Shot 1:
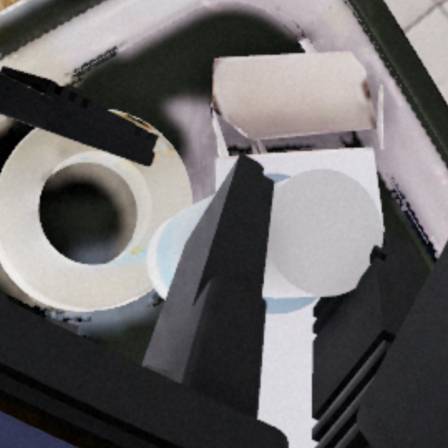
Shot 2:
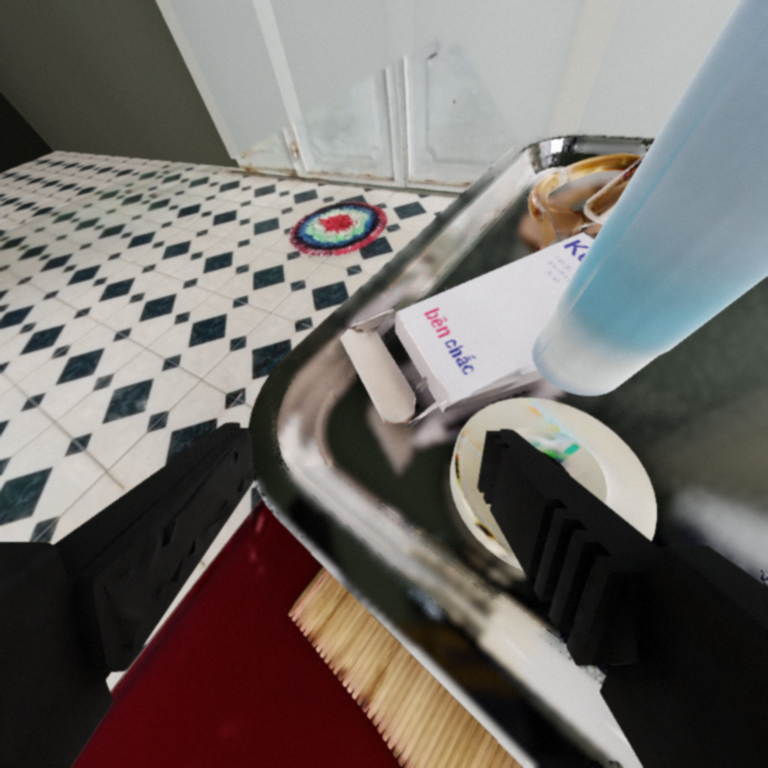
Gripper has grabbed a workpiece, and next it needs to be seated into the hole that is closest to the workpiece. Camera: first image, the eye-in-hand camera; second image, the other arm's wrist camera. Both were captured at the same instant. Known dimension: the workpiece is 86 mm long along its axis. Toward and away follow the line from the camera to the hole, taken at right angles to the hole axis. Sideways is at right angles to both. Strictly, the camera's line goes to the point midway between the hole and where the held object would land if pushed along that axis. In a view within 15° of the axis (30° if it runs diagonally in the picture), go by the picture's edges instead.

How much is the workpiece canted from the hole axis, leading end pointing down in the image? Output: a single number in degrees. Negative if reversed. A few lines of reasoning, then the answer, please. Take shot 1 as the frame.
Leading end at (193, 261)
50 mm back along its center line: (253, 248)
If it were straight, that would be at (273, 242)
The difference has a component of 6.3 px down in the image
At about 5.96 px/mm, that's 6.3 / 5.96 = 1.1 mm
Its rear end leans asin(1.1 / 50) = 1° that way, so its leading end points up in the image
Final answer: -1
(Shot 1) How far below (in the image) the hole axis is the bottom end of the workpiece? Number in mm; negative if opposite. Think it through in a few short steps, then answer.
Leading end at (193, 261), hole at (95, 207)
Gap along the axis ≈ 20.9 mm
Pushed straight in, it lands at (170, 267)
Its miss has a component of 57.2 px down in the image
Scale that way ≈ 4.21 px/mm
Offset = 57.2 / 4.21 = 13.6 mm
Final answer: 13.6
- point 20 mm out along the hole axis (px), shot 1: (110, 196)
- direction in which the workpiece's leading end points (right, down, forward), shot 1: [-0.27, 0.09, 0.96]
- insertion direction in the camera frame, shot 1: [-0.34, 0.11, 0.93]
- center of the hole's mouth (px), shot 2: (546, 472)
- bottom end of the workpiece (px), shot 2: (577, 358)
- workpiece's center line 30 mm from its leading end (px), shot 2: (677, 245)
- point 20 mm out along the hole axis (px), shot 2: (581, 444)
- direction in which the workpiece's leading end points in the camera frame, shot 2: [0.08, 0.50, 0.86]
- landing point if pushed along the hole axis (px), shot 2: (546, 400)
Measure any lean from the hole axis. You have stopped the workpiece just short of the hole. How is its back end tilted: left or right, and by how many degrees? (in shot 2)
Right, 4°
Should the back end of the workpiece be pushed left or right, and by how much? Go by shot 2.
Left, 4°
